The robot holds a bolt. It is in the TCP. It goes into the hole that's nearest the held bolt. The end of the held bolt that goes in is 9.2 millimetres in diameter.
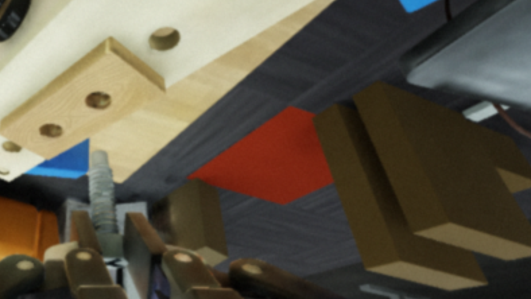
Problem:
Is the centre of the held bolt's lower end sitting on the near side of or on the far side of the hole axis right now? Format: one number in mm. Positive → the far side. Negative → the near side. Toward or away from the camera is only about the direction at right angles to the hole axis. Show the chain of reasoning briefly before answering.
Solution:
Leading end at (98, 154), hole at (98, 101)
Gap along the axis ≈ 28.6 mm
Pushed straight in, it lands at (99, 107)
Its miss has a component of 6.2 px to the far side
Scale that way ≈ 1.28 px/mm
Offset = 6.2 / 1.28 = 4.8 mm
=> 4.8
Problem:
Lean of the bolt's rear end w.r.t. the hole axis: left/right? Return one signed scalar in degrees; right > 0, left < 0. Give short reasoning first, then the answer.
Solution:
Leading end at (98, 154)
50 mm back along its center line: (107, 258)
If it were straight, that would be at (97, 256)
The difference has a component of 10.2 px right
At about 2.49 px/mm, that's 10.2 / 2.49 = 4.1 mm
Its rear end leans asin(4.1 / 50) = 5° that way, so its leading end points left
=> 5
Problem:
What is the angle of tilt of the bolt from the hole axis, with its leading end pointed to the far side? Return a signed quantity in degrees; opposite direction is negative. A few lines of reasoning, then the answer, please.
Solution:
Leading end at (98, 154)
50 mm back along its center line: (107, 258)
If it were straight, that would be at (97, 256)
The difference has a component of 1.6 px to the far side
At about 0.79 px/mm, that's 1.6 / 0.79 = 2.0 mm
Its rear end leans asin(2.0 / 50) = 2° that way, so its leading end points to the near side
=> -2
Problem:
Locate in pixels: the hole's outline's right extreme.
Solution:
(111, 101)
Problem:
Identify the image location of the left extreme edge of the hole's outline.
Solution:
(85, 101)
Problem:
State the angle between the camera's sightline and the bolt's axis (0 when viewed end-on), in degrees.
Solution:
59 deg
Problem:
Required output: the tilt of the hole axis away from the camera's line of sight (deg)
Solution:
49 deg
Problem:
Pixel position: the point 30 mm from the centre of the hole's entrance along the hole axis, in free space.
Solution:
(97, 150)
